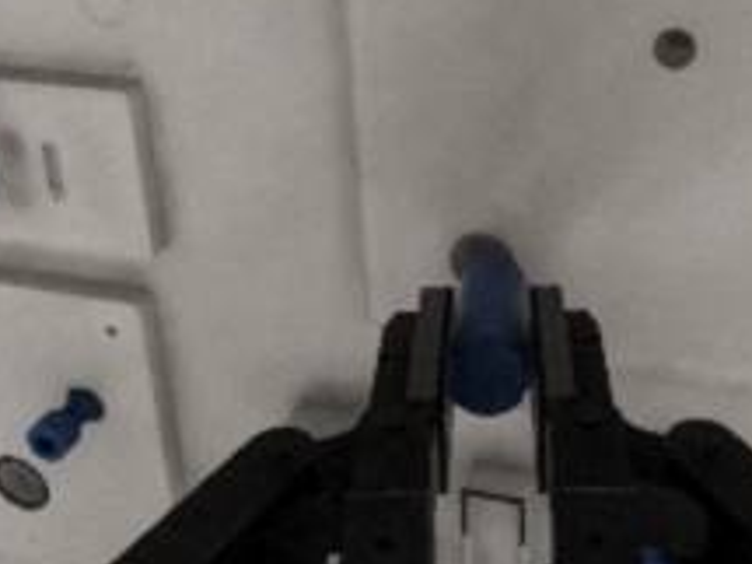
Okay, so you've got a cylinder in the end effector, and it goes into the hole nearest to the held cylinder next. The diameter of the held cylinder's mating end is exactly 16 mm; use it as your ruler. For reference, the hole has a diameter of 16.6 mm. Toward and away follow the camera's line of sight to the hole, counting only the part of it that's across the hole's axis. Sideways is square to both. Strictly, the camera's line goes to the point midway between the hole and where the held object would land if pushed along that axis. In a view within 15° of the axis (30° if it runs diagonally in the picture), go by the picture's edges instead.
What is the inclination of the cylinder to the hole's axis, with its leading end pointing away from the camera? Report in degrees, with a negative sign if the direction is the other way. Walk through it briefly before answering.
Leading end at (493, 287)
30 mm back along its center line: (491, 337)
If it were straight, that would be at (455, 363)
The difference has a component of 34.2 px nearer to the camera
At about 3.81 px/mm, that's 34.2 / 3.81 = 9.0 mm
Its rear end leans asin(9.0 / 30) = 17° that way, so its leading end points further from the camera
Answer: 17

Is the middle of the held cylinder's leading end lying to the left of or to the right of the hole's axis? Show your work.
Leading end at (493, 287), hole at (482, 263)
Gap along the axis ≈ 9.4 mm
Pushed straight in, it lands at (504, 267)
Its miss has a component of 21.3 px to the right
Scale that way ≈ 4.1 px/mm
Offset = 21.3 / 4.1 = 5.2 mm
Answer: right

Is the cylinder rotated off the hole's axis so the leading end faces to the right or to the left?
left

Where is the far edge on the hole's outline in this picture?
(469, 288)

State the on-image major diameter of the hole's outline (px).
69 px

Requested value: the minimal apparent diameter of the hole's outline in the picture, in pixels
57 px

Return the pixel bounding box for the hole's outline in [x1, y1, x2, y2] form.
[449, 233, 514, 293]

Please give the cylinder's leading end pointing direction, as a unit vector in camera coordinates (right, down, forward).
[0.00, -0.19, 0.98]

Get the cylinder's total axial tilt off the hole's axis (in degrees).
19°
